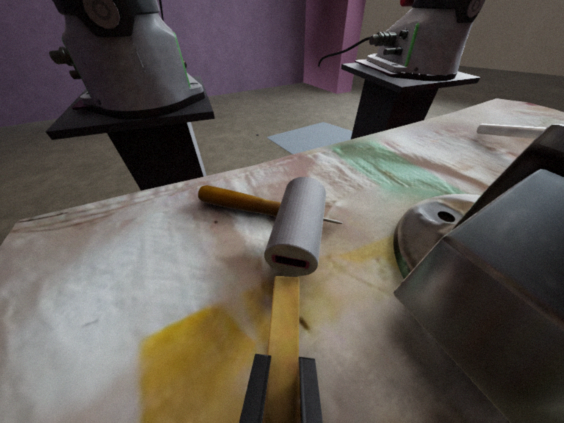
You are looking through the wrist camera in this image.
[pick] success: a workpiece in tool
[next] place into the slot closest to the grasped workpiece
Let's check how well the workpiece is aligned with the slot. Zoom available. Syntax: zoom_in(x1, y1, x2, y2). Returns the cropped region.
zoom_in(200, 243, 380, 423)
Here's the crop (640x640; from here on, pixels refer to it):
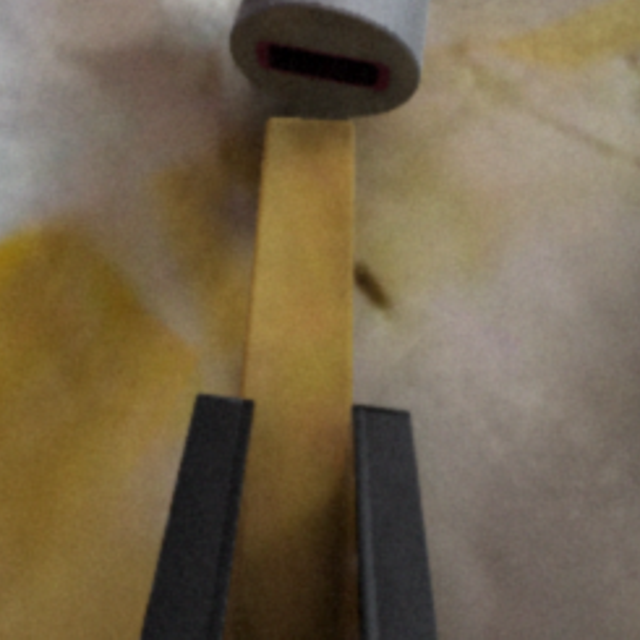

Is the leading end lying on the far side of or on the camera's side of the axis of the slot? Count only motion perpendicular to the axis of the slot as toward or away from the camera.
far side

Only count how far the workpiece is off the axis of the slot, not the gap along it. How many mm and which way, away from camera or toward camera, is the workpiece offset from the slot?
1.9 mm away from the camera.

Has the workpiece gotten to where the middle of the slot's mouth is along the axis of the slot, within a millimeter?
no

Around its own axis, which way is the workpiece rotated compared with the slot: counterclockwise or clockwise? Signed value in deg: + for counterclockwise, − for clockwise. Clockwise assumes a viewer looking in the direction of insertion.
-2.9

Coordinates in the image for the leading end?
[310, 120]

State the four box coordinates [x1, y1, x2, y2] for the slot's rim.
[266, 43, 379, 88]

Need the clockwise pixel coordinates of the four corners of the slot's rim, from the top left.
[266, 43], [379, 64], [376, 88], [267, 67]

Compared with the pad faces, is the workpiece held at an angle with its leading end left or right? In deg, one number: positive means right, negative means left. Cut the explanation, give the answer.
-1.8

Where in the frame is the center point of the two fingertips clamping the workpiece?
[294, 488]

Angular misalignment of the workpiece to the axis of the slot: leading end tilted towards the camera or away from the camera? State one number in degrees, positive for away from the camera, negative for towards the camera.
-7.9

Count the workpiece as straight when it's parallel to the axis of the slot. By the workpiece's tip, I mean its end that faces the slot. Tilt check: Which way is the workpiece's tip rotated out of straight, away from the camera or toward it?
The tip is rotated 7.9° toward the camera.

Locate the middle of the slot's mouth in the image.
[322, 66]

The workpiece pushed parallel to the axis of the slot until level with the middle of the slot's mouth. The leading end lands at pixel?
[321, 72]

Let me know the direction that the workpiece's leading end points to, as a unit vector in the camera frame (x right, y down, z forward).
[0.07, -0.80, 0.59]

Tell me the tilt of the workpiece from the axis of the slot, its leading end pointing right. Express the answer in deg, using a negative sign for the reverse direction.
-9.4

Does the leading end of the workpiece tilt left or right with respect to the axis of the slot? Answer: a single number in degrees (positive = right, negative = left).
-9.4

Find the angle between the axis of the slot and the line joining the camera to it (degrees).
58.4 degrees

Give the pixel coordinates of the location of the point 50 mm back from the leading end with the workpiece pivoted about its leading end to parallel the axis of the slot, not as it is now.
[217, 536]

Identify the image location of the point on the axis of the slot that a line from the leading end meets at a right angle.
[311, 114]
